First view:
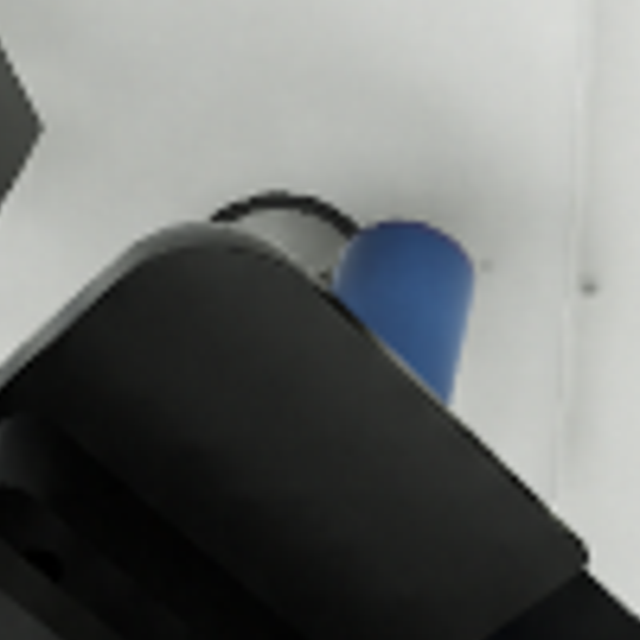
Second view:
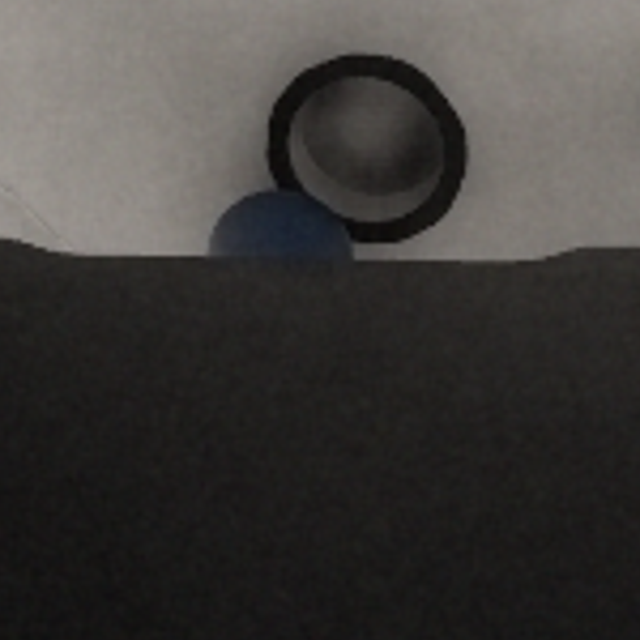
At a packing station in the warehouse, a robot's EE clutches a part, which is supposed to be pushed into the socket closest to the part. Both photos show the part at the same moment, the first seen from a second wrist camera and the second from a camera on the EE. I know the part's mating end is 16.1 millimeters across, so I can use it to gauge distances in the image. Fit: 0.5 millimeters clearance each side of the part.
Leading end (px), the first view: (407, 274)
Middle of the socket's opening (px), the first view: (282, 267)
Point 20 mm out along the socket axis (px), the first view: (273, 384)
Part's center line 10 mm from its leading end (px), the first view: (392, 327)
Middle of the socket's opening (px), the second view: (365, 151)
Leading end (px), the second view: (280, 257)
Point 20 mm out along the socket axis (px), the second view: (338, 229)
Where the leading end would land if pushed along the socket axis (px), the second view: (285, 244)
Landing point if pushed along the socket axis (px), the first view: (407, 255)

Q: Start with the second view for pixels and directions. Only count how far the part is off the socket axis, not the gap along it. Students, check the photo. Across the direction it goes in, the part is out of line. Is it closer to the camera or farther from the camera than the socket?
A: Farther

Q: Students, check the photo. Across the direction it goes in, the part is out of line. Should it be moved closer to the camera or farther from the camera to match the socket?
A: Closer
